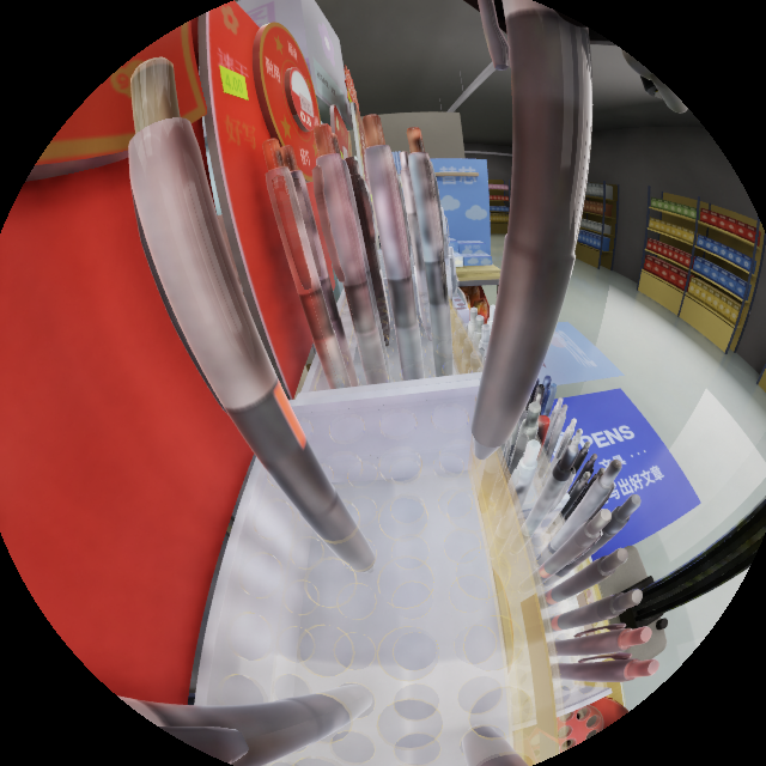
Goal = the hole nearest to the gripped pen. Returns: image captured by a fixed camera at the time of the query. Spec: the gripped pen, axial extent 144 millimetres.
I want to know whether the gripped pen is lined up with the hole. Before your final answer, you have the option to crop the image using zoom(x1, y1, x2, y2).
zoom(400, 350, 550, 500)
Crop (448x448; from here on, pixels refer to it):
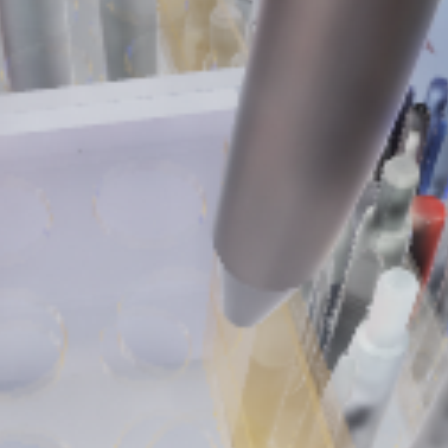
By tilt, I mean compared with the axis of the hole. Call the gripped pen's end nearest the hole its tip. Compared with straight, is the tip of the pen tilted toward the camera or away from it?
The tip is tilted 9.2° away from the camera.
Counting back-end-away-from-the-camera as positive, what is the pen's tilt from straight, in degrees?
-9.2 degrees
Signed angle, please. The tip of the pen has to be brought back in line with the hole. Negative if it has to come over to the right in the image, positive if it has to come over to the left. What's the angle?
-4.8°
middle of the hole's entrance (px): [179, 316]
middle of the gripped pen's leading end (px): [241, 314]
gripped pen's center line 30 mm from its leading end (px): [319, 97]
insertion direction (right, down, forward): [0.12, 0.80, 0.59]
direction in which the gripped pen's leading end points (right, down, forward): [0.09, 0.68, 0.73]
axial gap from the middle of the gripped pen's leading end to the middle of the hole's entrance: 2.5 mm
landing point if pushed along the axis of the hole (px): [237, 330]
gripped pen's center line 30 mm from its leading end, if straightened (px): [284, 47]
